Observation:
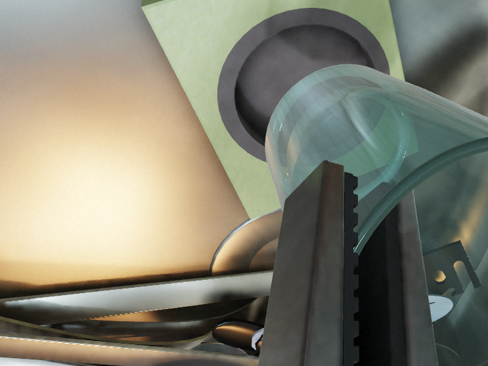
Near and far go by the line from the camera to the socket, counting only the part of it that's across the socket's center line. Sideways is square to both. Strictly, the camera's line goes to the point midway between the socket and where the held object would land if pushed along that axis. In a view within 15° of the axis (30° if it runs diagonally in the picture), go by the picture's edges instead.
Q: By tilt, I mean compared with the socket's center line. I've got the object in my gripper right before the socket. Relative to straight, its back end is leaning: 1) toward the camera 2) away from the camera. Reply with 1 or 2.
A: 1
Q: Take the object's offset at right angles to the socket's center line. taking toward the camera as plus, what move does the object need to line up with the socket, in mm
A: +3.8 mm
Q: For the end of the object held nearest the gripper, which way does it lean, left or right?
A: right
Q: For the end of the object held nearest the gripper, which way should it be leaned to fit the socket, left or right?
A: left
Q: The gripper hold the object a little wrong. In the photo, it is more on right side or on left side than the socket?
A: Right side
